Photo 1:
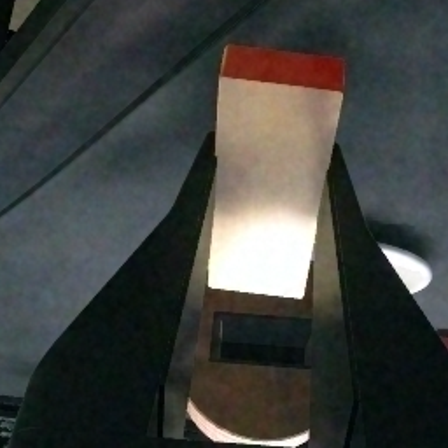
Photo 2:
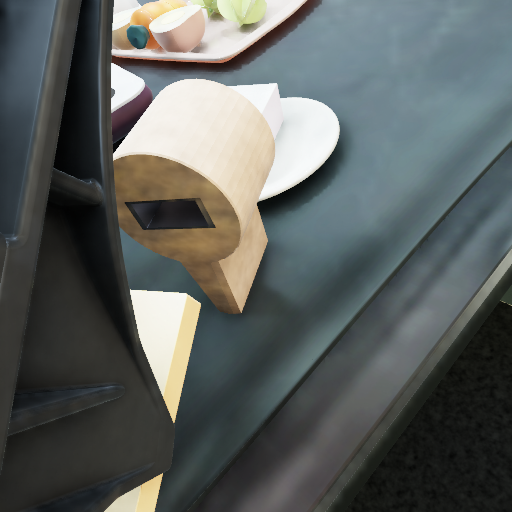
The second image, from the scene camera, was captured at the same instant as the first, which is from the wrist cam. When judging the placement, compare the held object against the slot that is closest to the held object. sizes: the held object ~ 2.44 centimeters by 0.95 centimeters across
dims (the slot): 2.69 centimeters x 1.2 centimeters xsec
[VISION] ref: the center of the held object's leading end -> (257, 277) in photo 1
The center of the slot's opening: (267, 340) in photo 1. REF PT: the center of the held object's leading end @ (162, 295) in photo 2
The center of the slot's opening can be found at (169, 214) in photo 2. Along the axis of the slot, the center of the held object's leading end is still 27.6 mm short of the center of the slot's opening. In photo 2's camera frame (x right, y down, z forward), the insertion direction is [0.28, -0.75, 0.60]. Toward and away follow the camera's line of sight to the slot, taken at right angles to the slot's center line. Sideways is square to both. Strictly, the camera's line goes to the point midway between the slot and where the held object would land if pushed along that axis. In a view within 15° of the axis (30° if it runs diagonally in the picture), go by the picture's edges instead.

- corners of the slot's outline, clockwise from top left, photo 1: (221, 315), (316, 322), (314, 365), (217, 358)
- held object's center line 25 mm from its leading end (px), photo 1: (264, 219)
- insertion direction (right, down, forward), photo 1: [-0.09, 0.42, 0.90]
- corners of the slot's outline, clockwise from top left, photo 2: (130, 204), (195, 200), (209, 225), (146, 227)
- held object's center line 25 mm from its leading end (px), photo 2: (142, 373)
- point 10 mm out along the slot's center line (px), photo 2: (157, 235)
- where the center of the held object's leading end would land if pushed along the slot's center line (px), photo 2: (193, 234)
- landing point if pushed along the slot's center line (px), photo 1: (253, 302)
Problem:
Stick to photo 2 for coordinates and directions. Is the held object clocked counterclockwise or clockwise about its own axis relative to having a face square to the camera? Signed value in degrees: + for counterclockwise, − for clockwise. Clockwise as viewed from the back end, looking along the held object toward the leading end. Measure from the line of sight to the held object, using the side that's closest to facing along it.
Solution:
35
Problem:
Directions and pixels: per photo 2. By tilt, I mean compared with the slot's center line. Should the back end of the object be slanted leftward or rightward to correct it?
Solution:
It should be slanted leftward.
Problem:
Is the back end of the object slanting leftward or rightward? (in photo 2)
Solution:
It slants rightward.
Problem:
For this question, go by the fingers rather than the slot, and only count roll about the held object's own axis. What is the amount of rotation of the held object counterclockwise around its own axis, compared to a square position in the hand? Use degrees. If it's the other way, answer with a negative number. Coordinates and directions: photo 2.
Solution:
-2
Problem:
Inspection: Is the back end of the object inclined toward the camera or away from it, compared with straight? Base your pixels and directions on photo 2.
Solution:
The back end is inclined 14° away from the camera.
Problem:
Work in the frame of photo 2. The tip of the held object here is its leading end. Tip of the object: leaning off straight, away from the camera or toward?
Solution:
Toward
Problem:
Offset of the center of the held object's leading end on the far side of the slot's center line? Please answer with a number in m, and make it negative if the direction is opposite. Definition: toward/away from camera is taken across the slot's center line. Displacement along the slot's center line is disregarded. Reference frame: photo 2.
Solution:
0.0039
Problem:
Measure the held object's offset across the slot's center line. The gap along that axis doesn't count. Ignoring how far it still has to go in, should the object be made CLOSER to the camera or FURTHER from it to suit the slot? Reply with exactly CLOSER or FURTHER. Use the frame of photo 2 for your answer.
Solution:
CLOSER
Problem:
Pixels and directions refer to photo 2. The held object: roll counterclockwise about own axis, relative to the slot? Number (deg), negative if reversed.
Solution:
-2
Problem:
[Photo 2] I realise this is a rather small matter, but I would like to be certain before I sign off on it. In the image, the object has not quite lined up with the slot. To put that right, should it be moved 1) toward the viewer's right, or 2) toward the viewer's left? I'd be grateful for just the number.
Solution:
2
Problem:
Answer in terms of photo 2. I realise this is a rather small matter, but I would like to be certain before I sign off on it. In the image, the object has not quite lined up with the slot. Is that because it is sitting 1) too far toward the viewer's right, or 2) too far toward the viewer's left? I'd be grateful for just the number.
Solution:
1
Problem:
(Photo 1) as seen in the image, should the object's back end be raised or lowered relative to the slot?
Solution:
it should be lowered.
